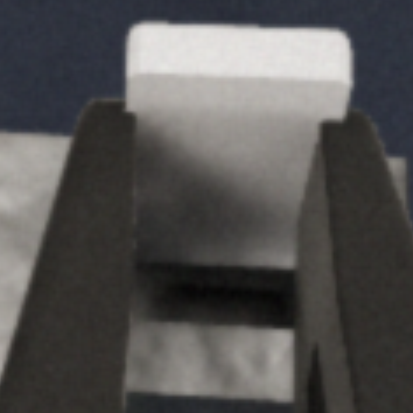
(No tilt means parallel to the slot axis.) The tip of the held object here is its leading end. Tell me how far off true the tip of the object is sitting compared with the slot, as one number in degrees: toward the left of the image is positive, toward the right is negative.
-4.8°
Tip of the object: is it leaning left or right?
Right.
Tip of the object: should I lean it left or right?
Left.
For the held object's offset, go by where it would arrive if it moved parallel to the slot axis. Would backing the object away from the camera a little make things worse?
Yes
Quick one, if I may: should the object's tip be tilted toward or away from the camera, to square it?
Away
